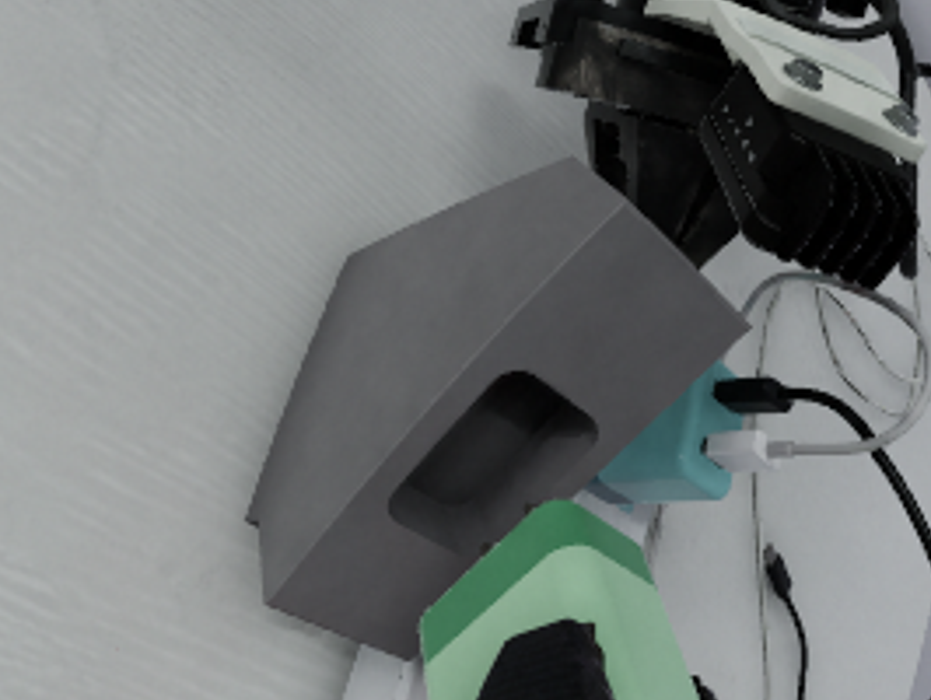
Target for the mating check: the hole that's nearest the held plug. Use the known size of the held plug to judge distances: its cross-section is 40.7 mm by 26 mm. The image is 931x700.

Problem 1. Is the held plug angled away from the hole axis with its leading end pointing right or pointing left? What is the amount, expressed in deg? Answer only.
Right, 5.8°

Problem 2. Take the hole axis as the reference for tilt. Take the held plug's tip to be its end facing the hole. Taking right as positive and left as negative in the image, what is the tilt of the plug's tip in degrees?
5.8°

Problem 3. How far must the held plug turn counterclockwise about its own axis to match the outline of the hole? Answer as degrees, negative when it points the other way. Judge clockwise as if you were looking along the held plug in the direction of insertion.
-1.0

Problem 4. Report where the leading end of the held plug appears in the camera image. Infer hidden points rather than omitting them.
(514, 529)

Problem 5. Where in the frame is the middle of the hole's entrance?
(493, 469)

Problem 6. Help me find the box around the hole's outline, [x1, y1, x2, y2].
[375, 359, 609, 564]

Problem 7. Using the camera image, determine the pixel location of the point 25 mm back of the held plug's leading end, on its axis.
(536, 621)

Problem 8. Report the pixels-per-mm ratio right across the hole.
4.6

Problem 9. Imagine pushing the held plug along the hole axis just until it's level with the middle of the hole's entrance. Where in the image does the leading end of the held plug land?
(489, 470)

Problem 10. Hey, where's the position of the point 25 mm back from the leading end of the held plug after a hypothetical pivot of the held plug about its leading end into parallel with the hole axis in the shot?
(550, 616)
